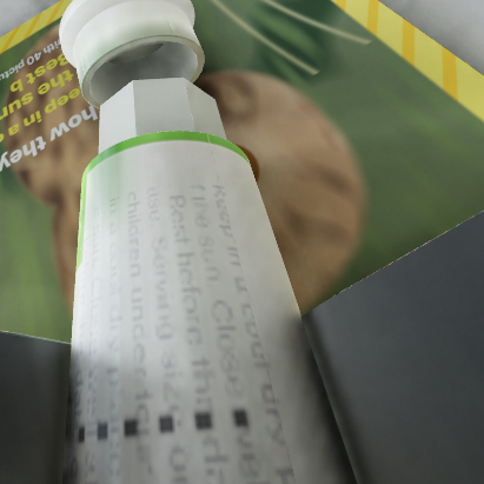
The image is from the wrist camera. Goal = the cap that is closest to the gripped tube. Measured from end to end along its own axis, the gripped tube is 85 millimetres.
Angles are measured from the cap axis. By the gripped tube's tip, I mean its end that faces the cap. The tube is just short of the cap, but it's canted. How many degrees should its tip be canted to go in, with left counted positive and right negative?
+9°
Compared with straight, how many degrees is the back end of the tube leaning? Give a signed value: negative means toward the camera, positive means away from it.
-13°
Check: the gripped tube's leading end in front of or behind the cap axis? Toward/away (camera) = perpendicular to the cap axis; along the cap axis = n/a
In front
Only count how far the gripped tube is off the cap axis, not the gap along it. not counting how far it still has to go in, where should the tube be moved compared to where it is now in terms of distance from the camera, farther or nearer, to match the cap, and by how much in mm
farther, 2.5 mm
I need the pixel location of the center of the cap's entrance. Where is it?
(144, 78)
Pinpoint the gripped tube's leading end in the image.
(157, 117)
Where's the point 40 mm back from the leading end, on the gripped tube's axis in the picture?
(192, 389)
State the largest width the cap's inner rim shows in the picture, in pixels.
112 px
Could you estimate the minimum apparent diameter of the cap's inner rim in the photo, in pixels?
60 px
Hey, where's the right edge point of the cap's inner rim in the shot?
(198, 60)
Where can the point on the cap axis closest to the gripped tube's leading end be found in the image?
(159, 122)
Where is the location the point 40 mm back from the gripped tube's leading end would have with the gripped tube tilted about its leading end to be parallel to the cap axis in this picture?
(245, 376)
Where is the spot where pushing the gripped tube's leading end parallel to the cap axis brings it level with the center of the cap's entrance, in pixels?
(142, 73)
